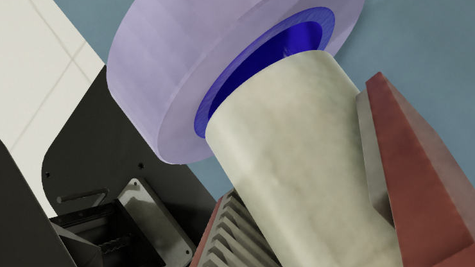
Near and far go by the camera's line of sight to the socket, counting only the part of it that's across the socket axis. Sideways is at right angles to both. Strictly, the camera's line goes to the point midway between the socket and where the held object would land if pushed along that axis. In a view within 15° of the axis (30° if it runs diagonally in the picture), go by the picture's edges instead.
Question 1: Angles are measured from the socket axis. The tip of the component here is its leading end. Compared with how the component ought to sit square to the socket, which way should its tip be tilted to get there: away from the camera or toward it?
Toward it
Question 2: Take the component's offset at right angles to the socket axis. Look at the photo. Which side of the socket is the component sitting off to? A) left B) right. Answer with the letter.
A
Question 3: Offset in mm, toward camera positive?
5.8 mm
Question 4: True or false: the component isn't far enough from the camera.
True
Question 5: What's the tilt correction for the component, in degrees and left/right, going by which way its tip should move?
6.6° left
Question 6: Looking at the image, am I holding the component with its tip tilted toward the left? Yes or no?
No
